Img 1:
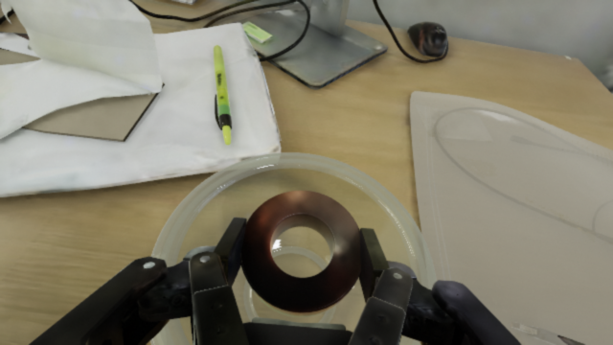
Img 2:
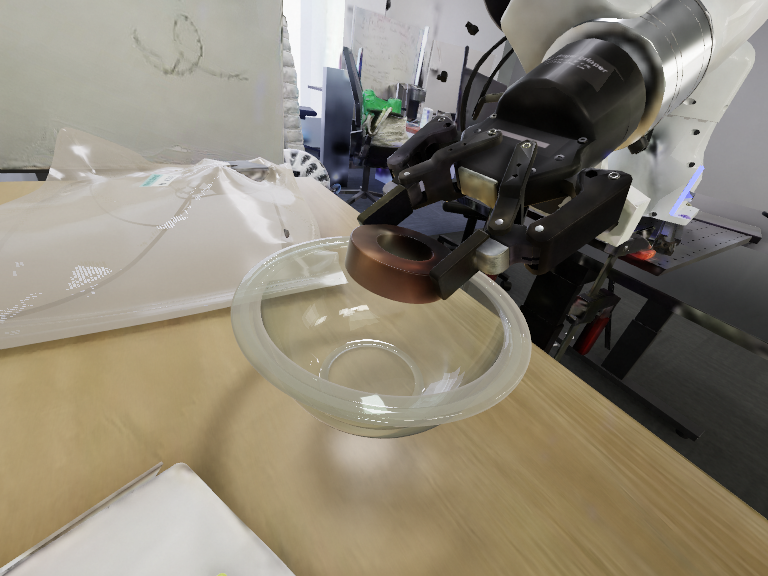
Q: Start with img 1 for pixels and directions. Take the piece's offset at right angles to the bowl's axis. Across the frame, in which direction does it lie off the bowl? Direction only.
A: right
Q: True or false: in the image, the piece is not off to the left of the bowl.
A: True
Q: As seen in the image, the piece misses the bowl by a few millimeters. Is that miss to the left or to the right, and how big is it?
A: To the right, 1.6 mm
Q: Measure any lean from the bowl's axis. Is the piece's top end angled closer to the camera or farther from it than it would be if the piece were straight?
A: It's angled closer to the camera.
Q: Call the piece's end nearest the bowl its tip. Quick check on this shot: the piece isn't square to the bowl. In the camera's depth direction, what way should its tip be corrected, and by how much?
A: Toward the camera, 6°
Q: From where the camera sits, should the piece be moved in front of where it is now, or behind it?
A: behind
